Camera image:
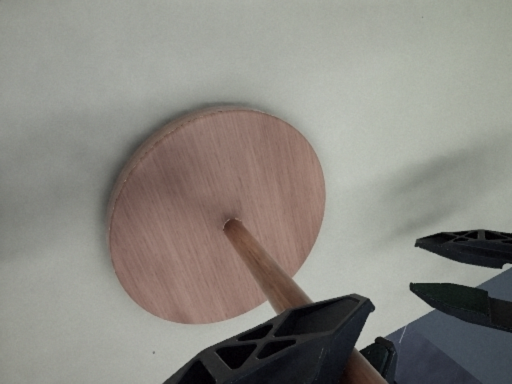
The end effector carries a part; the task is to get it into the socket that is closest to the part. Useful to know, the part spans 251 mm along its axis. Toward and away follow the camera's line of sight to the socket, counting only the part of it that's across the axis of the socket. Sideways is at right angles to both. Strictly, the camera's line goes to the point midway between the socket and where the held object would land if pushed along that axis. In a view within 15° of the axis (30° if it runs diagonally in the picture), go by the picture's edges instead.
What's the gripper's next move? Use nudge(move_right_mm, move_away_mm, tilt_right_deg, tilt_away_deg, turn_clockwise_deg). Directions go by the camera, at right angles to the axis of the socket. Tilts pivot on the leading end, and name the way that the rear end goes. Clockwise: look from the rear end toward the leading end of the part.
nudge(0.5, 2.0, 2, 20, 0)

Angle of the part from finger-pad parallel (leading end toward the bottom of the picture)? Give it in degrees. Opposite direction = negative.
0

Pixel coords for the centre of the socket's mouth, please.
(232, 227)

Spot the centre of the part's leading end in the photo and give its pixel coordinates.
(232, 228)

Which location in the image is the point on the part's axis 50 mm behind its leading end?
(251, 252)

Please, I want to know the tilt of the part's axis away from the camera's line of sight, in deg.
17 degrees

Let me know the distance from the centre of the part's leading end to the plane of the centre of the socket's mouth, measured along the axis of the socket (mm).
3 mm

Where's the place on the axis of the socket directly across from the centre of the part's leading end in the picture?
(235, 229)

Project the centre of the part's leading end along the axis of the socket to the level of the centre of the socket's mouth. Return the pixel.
(230, 225)

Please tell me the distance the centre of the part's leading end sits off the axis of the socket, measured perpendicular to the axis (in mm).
2 mm
